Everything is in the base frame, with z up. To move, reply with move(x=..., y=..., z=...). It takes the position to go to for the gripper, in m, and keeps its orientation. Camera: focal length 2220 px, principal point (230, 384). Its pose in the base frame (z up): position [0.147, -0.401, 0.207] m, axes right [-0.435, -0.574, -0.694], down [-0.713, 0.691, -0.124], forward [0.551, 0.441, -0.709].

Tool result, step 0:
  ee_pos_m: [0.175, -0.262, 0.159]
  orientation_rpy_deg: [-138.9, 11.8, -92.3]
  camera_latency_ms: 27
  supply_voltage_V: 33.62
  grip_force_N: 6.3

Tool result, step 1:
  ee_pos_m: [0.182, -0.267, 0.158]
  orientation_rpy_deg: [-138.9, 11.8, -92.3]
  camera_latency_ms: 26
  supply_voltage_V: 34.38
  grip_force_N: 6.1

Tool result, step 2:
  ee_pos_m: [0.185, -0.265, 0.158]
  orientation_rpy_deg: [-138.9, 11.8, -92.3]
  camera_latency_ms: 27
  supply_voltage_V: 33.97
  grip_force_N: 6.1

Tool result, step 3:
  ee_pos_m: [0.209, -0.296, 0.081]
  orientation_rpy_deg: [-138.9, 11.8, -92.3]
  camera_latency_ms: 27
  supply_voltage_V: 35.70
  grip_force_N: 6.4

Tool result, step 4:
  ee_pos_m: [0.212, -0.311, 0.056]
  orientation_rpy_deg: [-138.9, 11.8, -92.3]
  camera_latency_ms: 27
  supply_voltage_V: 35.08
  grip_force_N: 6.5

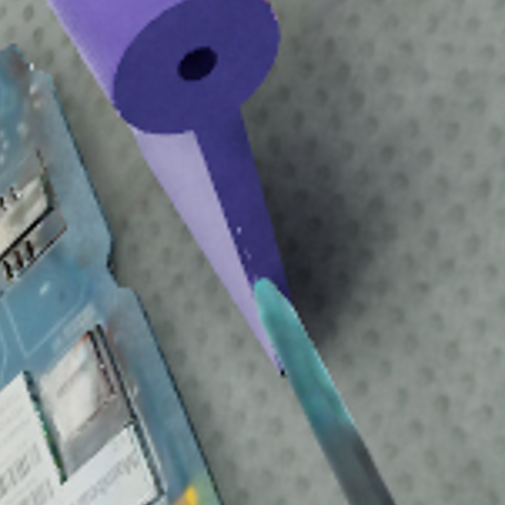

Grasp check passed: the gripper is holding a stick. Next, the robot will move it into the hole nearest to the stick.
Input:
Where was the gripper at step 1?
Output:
[0.182, -0.267, 0.158]
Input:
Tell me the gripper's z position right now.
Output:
0.056 m
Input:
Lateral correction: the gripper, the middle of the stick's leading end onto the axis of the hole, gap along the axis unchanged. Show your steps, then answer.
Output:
Now at [0.212, -0.311, 0.056]
Move by [0.000, -0.007, -0.002]
x: 0.212 + 0.000 = 0.212
y: -0.311 - 0.007 = -0.318
z: 0.056 - 0.002 = 0.054
Final answer: move(x=0.212, y=-0.318, z=0.054)
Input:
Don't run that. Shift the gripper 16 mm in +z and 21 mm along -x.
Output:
move(x=0.191, y=-0.311, z=0.072)
